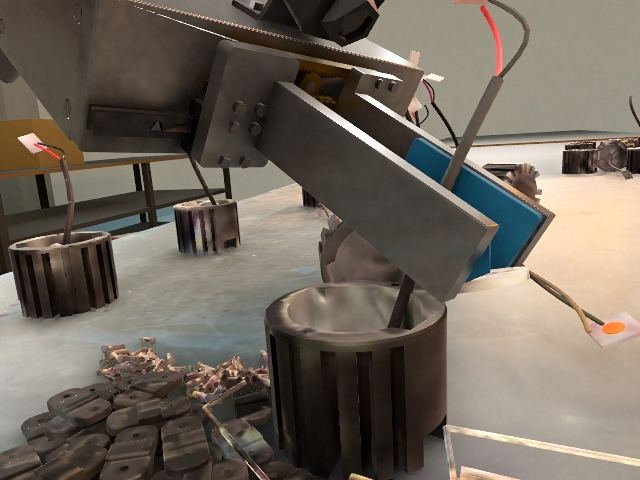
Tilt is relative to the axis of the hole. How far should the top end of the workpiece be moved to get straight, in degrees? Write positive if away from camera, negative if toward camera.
-12°

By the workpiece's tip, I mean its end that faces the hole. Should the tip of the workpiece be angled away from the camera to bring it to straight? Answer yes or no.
yes

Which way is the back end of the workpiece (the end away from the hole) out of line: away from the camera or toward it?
Away from the camera

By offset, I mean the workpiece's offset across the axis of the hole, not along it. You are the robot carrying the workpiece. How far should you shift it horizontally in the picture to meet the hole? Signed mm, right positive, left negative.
-34.5 mm

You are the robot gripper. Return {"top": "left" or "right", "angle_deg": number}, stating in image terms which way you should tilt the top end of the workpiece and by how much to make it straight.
{"top": "right", "angle_deg": 10}

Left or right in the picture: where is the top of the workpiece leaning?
Left

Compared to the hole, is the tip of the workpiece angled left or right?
Right.
